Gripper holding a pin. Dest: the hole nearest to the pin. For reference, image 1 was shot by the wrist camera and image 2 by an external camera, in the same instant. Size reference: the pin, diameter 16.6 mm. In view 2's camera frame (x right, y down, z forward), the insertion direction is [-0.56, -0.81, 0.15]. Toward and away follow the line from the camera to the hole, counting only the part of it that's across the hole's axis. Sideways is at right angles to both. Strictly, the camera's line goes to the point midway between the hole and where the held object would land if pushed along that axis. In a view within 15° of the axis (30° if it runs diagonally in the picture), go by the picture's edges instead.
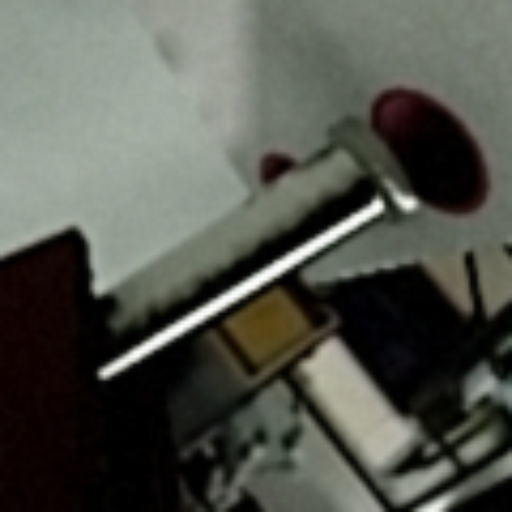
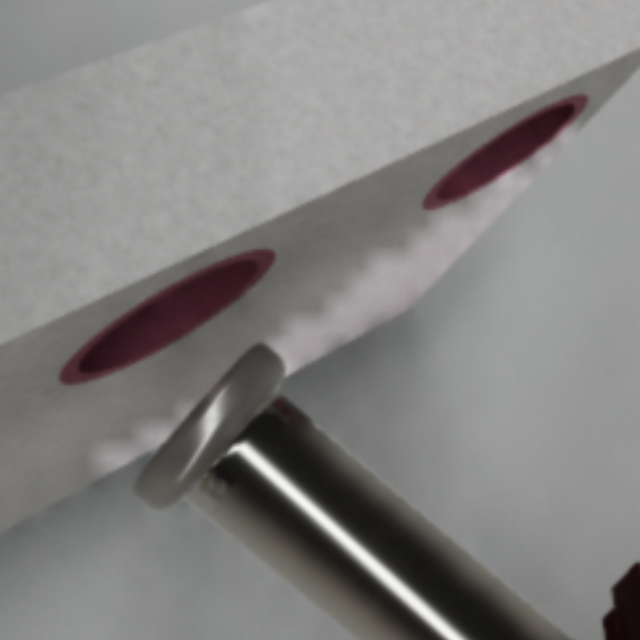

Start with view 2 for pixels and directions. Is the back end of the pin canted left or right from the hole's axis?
right
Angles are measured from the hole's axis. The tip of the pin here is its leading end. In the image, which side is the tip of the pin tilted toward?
Left
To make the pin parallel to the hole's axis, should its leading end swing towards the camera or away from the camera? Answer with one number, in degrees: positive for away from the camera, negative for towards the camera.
7
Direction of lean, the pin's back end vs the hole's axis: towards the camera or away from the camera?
away
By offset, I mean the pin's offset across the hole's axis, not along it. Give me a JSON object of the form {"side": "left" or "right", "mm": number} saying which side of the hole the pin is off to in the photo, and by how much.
{"side": "left", "mm": 2.6}
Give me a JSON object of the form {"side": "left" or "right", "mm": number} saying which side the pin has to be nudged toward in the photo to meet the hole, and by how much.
{"side": "right", "mm": 2.6}
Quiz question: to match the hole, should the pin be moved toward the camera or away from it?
Toward it
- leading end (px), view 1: (382, 162)
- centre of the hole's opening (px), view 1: (426, 152)
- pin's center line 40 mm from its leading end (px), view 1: (135, 323)
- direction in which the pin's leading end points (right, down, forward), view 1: [0.84, -0.54, 0.01]
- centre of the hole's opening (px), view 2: (170, 316)
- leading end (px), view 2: (193, 413)
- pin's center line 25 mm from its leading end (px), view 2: (414, 596)
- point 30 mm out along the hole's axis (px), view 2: (355, 614)
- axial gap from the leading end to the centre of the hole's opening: 8.0 mm
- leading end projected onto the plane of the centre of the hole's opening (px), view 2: (146, 336)
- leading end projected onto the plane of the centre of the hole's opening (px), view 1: (423, 134)
